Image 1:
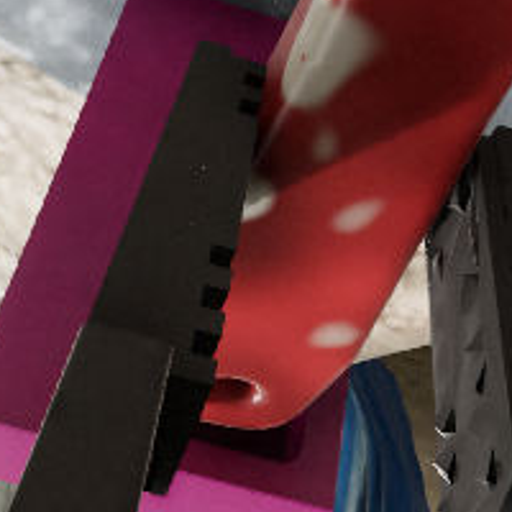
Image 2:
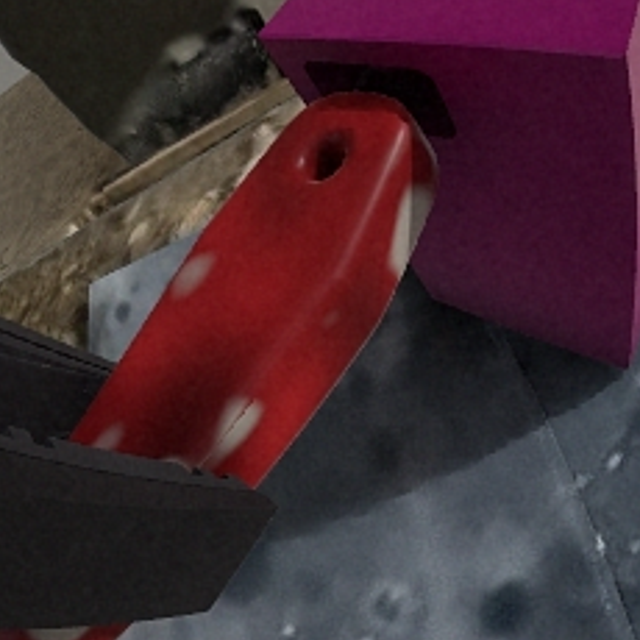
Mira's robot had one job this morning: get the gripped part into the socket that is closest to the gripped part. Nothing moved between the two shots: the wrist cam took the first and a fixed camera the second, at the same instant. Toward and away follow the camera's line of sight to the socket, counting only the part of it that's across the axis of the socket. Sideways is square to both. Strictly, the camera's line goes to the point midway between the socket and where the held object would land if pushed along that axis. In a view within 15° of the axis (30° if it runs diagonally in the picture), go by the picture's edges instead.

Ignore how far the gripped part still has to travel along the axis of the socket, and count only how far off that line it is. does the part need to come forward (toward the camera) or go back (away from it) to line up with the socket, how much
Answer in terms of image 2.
back, 1.3 mm
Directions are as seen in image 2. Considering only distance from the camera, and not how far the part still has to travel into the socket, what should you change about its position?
Move it farther from the camera
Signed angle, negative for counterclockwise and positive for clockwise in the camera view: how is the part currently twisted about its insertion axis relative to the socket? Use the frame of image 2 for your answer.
-3°
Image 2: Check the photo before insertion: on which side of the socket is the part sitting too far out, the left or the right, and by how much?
The right, 2.3 mm
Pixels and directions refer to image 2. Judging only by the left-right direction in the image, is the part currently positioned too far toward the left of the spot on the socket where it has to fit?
No
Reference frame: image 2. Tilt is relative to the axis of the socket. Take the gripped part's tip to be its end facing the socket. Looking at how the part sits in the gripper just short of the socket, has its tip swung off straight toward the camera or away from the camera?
Its tip has swung 3° toward the camera.
